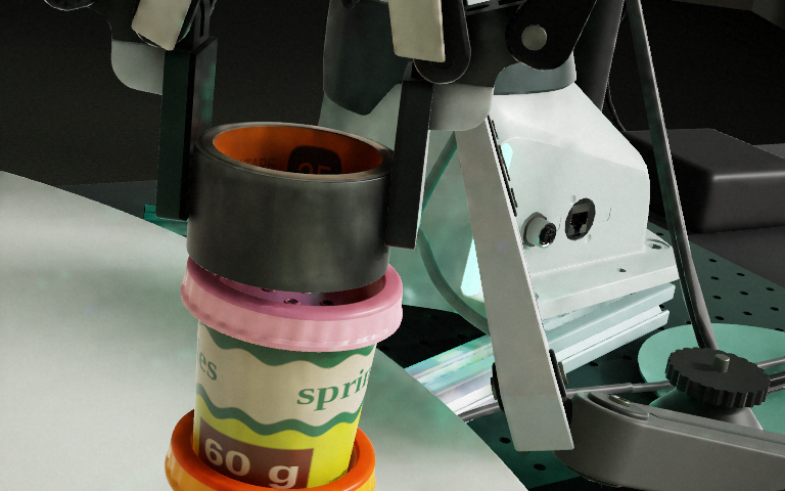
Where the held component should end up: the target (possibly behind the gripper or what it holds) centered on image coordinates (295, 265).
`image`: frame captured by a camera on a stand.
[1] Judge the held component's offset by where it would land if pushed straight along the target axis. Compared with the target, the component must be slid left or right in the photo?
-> Right
